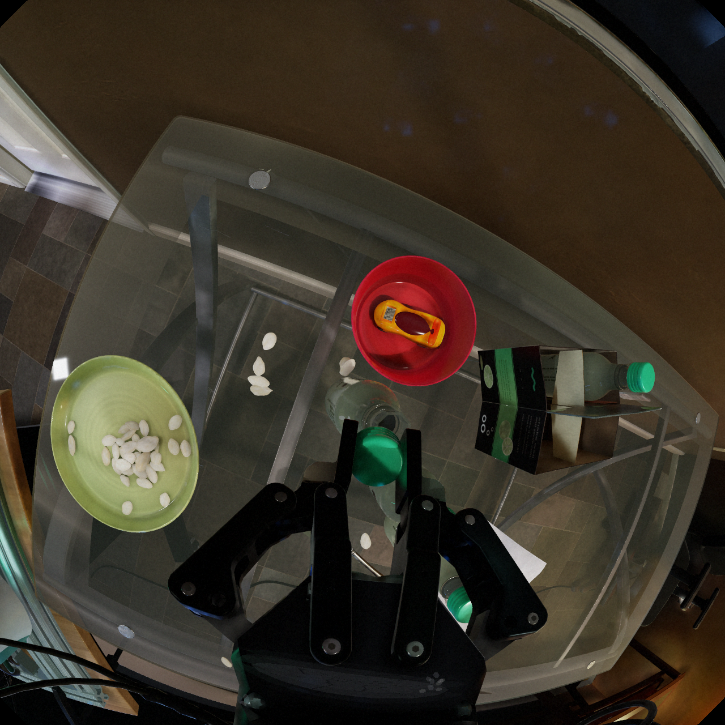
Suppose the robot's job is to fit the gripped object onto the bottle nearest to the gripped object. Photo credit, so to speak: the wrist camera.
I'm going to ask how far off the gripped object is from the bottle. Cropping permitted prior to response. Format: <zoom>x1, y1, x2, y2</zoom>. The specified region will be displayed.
<zoom>330, 410, 460, 540</zoom>
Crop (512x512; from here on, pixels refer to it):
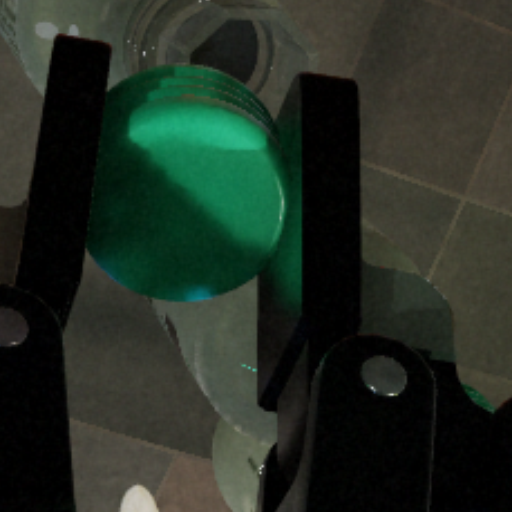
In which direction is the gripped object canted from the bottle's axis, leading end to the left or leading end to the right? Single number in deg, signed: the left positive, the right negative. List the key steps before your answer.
Leading end at (178, 156)
10 mm back along its center line: (182, 187)
If it were straight, that would be at (196, 175)
The difference has a component of 13.2 px to the left
At about 8.12 px/mm, that's 13.2 / 8.12 = 1.6 mm
Its tail end leans asin(1.6 / 10) = 9° that way, so its leading end points to the right
Answer: -9
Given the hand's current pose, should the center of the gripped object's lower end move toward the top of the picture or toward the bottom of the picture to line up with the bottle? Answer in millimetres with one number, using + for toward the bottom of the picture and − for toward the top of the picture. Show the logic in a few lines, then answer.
Leading end at (178, 156), bottle at (248, 80)
Gap along the axis ≈ 6.4 mm
Pushed straight on, it lands at (167, 145)
Its miss has a component of 61.3 px toward the bottom of the picture
Scale that way ≈ 7.34 px/mm
Offset = 61.3 / 7.34 = 8.4 mm
Answer: -8.4
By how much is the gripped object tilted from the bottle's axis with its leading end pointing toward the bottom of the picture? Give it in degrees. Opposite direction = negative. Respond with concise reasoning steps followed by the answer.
Leading end at (178, 156)
10 mm back along its center line: (182, 187)
If it were straight, that would be at (196, 175)
The difference has a component of 11.9 px toward the bottom of the picture
At about 7.96 px/mm, that's 11.9 / 7.96 = 1.5 mm
Its tail end leans asin(1.5 / 10) = 9° that way, so its leading end points toward the top of the picture
Answer: -9
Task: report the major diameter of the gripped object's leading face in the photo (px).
204 px
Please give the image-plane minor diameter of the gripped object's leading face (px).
185 px
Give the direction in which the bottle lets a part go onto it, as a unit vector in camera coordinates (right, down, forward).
[-0.18, 0.02, 0.98]
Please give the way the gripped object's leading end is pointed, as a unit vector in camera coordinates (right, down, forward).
[-0.02, -0.13, 0.99]
